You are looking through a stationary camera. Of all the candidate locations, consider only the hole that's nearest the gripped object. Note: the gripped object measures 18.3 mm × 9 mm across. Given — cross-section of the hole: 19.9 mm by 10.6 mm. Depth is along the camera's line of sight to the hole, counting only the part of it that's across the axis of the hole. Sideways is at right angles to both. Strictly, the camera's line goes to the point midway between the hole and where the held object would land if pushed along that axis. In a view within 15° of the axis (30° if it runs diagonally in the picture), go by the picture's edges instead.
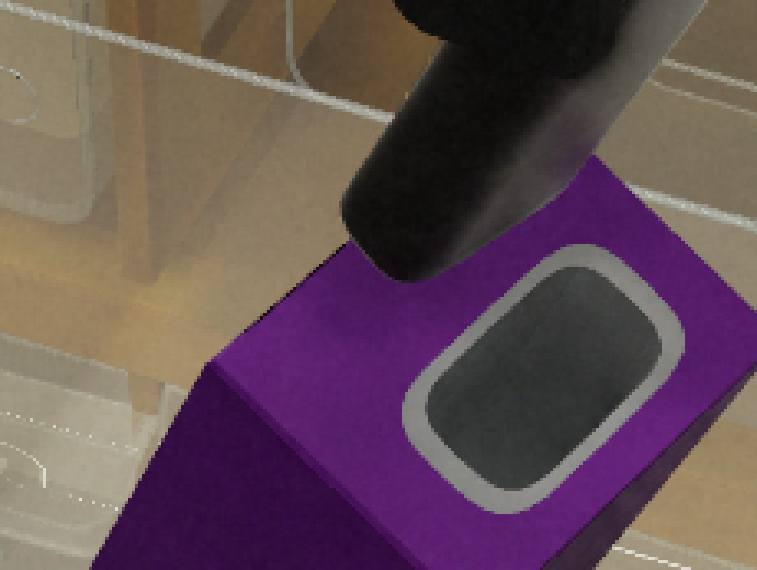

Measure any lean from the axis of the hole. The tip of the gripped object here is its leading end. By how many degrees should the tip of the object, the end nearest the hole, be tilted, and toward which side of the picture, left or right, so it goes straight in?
2° to the right
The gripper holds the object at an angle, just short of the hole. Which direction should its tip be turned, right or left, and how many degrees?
Right, 2 degrees
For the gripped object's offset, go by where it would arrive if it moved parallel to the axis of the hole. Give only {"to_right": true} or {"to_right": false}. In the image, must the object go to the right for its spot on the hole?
{"to_right": true}
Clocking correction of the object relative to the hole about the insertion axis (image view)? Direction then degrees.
CCW 7 deg
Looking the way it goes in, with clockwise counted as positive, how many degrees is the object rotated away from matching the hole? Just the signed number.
+7
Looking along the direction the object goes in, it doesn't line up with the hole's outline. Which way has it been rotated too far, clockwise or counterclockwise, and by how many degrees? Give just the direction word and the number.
clockwise 7
